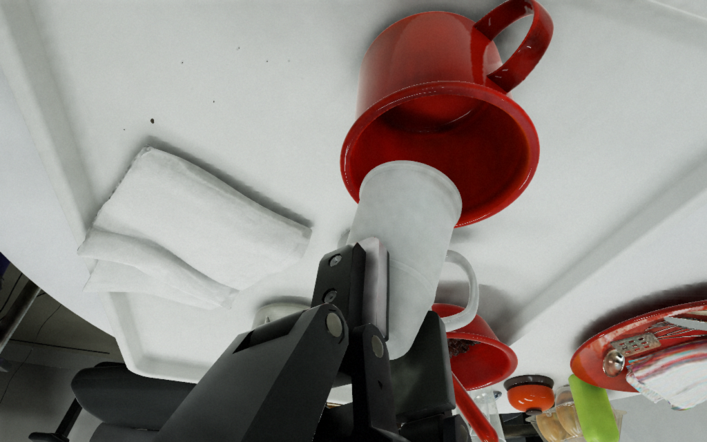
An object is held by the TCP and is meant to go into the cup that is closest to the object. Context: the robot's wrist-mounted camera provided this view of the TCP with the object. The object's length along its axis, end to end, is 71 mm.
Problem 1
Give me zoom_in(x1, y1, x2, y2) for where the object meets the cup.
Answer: zoom_in(240, 0, 620, 380)
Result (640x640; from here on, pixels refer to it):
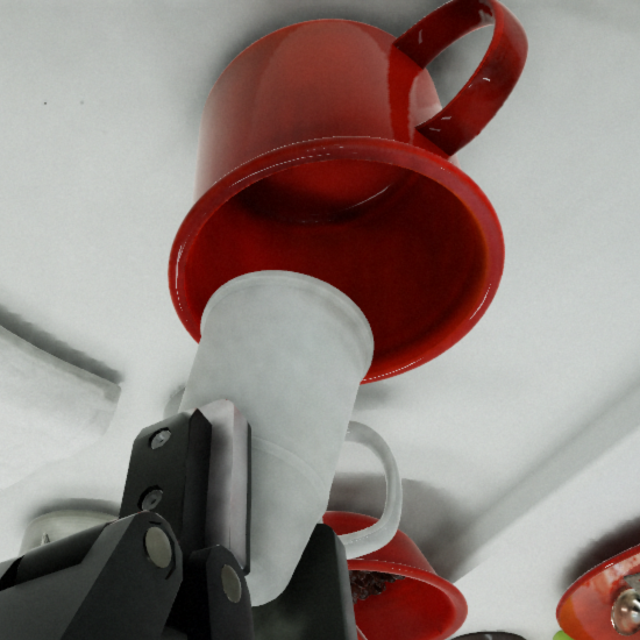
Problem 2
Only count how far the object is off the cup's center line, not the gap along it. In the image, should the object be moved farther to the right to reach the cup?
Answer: Yes
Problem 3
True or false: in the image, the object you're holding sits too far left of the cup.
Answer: True
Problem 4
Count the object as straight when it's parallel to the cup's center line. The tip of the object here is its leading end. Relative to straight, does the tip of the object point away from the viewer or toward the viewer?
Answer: away
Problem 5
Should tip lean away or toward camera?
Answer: toward
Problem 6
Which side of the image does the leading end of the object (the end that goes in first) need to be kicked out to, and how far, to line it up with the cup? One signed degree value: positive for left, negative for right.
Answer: 12.8°
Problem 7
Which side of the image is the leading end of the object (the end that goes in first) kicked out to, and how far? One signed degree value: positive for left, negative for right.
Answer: -12.8°
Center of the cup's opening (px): (330, 290)
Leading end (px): (285, 338)
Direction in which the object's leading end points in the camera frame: [0.29, -0.71, 0.64]
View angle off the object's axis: 44.7°
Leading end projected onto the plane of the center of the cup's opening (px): (283, 289)
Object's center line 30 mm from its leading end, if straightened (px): (289, 431)
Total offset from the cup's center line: 12.9 mm
